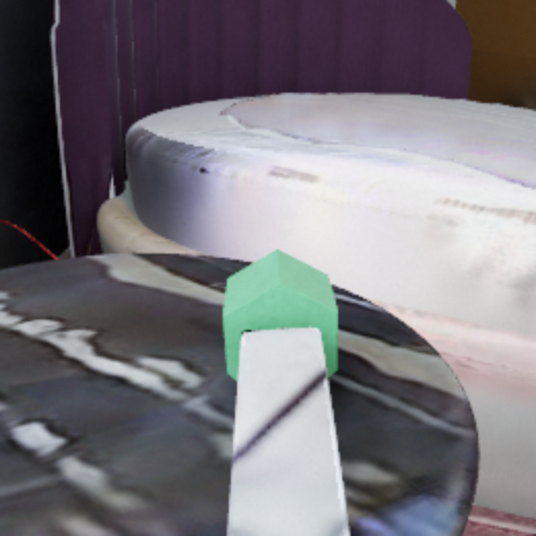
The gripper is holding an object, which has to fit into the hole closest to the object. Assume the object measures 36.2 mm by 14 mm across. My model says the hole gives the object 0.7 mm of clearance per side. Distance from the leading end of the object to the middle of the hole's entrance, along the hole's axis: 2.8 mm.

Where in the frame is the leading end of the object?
[281, 340]

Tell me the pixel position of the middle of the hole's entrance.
[281, 343]

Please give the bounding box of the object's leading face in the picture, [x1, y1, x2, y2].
[243, 326, 319, 355]

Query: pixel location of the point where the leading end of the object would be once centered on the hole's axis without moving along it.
[281, 346]

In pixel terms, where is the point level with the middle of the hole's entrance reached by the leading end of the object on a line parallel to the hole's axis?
[281, 338]

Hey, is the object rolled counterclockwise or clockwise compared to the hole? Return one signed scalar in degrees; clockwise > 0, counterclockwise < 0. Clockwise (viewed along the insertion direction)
-2

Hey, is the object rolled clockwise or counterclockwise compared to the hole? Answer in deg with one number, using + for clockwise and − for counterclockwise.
-2

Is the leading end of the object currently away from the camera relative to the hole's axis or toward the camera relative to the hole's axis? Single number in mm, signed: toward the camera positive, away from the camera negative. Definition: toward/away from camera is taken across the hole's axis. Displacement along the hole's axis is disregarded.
2.7

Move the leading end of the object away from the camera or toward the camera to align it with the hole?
Away

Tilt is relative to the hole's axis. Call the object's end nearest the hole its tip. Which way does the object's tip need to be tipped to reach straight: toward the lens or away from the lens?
Away from the lens, by 2°.

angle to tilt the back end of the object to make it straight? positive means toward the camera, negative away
+2°

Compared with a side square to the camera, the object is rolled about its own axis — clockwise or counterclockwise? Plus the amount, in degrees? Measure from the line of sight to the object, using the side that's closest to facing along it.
Counterclockwise, 2 degrees

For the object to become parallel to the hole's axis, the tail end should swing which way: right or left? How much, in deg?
Right, 1 degree

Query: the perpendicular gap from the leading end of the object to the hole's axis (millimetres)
2.7 mm
